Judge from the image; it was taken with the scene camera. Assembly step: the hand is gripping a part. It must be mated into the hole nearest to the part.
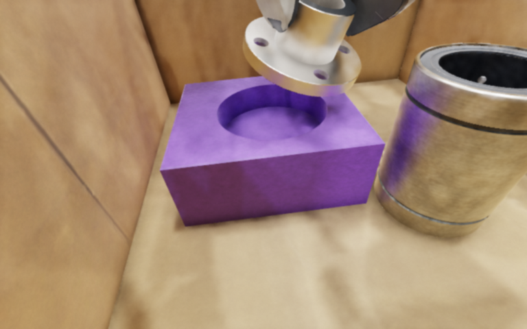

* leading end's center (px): (300, 58)
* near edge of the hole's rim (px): (269, 140)
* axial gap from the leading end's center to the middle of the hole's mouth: 25.8 mm
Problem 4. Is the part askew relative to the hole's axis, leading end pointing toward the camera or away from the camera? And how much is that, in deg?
away, 11.3°
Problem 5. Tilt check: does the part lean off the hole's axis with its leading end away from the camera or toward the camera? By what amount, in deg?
away, 11.3°
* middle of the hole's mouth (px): (271, 107)
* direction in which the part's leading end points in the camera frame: [-0.22, 0.58, 0.78]
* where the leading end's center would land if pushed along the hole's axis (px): (298, 107)
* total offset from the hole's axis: 14.7 mm
